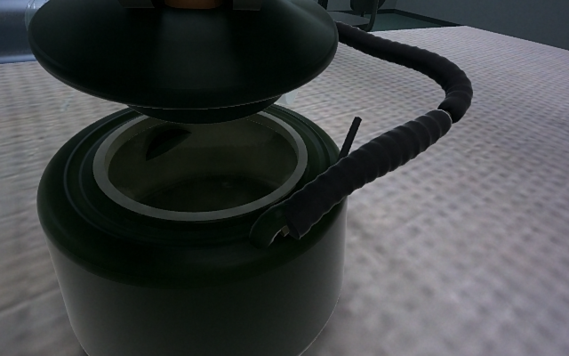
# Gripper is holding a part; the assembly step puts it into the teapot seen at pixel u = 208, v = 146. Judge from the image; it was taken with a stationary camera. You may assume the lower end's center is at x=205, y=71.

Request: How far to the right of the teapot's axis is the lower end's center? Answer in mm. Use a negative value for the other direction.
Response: 1.0
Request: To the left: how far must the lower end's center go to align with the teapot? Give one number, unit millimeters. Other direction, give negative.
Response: 1.0
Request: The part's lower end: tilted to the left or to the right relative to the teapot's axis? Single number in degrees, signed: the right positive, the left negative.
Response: 2
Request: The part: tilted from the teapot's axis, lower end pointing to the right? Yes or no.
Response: yes
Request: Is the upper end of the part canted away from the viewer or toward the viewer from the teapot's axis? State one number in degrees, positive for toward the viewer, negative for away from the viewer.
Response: 10
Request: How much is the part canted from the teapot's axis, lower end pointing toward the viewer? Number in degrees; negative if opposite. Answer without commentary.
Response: -10
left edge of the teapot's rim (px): x=105, y=152
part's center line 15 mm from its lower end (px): x=196, y=4
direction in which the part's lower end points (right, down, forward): [-0.09, 0.66, 0.75]
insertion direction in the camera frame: [-0.08, 0.78, 0.62]
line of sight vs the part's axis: 61°
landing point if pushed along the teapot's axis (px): x=211, y=145
